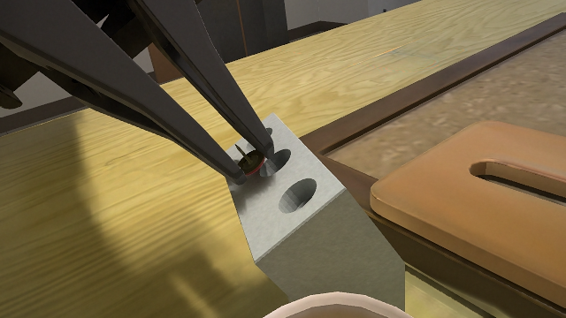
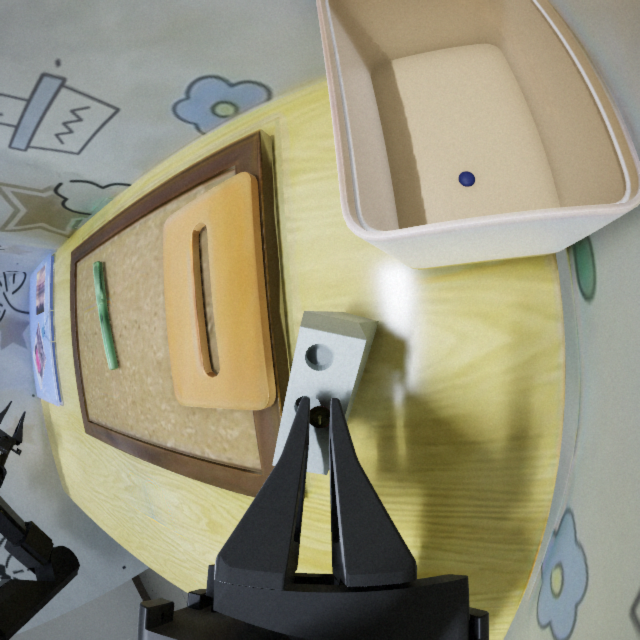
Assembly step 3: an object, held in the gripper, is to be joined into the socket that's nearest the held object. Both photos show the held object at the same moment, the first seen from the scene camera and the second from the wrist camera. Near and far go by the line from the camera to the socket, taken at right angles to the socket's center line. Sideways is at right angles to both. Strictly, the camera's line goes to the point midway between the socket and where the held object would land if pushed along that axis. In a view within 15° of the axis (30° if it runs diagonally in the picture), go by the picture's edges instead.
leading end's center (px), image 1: (254, 166)
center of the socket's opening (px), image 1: (275, 162)
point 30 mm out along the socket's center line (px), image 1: (214, 92)
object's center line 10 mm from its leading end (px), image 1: (236, 145)
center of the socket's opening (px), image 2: (307, 407)
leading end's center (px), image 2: (319, 415)
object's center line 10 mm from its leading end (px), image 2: (319, 424)
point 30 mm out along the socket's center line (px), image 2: (304, 445)
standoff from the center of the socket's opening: 3.1 mm
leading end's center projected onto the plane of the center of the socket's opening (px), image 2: (319, 411)
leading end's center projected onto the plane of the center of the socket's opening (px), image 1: (260, 173)

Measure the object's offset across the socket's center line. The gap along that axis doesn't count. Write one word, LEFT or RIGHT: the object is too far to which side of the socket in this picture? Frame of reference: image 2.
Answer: RIGHT

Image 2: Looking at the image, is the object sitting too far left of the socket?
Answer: No

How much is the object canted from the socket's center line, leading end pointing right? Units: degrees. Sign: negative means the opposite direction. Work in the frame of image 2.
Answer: 0.3

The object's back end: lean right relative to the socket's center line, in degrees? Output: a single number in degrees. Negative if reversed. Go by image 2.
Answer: -0.3

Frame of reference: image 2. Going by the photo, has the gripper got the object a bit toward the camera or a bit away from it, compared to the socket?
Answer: A bit away from the camera, 2.0 mm.

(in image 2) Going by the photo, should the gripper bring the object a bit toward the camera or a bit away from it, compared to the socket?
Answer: A bit toward the camera, 2.0 mm.

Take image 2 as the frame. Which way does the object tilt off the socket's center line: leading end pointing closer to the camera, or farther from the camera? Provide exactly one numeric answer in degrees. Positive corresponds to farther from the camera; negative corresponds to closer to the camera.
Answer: 8.2

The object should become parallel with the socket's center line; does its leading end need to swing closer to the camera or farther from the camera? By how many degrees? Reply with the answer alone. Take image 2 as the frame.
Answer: 8.2° closer

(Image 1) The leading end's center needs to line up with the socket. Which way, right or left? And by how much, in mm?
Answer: 5.9 mm right

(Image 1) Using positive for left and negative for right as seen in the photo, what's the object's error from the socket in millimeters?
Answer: +5.9 mm
